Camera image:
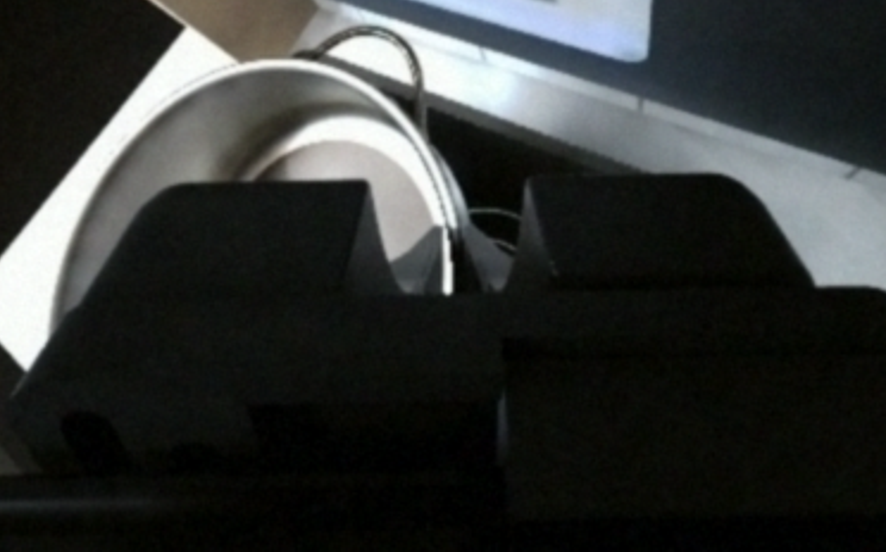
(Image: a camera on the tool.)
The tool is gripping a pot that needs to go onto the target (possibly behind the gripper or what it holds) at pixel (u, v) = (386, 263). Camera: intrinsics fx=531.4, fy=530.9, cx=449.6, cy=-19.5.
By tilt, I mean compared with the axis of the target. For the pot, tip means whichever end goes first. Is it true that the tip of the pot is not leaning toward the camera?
Yes

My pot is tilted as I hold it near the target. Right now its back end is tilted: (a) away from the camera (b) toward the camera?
b

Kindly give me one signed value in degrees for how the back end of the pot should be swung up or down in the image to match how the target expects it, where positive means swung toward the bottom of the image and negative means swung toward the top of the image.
-11.6°

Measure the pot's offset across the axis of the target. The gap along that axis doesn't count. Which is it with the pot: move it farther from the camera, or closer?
Move it farther from the camera, 23.5 mm.

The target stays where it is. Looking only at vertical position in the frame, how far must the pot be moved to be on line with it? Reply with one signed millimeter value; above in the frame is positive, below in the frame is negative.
+9.7 mm

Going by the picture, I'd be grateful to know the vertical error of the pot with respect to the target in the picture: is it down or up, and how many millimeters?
Down, 9.7 mm
